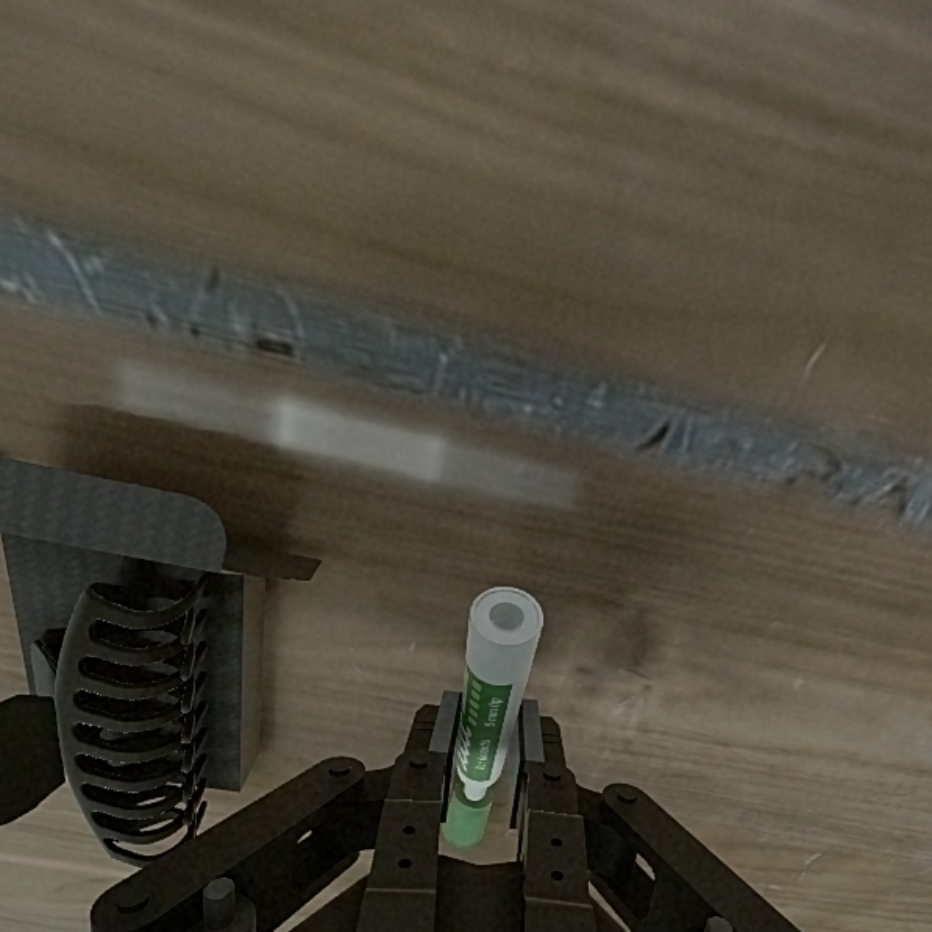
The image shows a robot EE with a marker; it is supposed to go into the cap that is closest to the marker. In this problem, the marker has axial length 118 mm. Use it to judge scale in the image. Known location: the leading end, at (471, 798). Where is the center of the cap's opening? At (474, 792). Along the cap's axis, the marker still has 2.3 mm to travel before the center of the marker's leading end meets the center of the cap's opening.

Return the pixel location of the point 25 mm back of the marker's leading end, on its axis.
(476, 771)
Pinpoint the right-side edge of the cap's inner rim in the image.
(485, 795)
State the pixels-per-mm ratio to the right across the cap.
2.5
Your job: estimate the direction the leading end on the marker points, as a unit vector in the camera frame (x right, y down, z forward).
[-0.15, 0.64, 0.75]
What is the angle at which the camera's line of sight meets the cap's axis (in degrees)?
43
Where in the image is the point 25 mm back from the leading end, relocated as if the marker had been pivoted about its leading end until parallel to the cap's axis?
(485, 751)
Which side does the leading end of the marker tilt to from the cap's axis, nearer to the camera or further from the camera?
further
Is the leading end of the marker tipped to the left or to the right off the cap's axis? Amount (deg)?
3 degrees right
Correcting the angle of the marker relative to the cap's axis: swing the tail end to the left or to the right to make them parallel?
right
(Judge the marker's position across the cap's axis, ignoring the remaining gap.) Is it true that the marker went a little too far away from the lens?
No
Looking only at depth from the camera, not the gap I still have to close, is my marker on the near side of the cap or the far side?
It's on the near side.
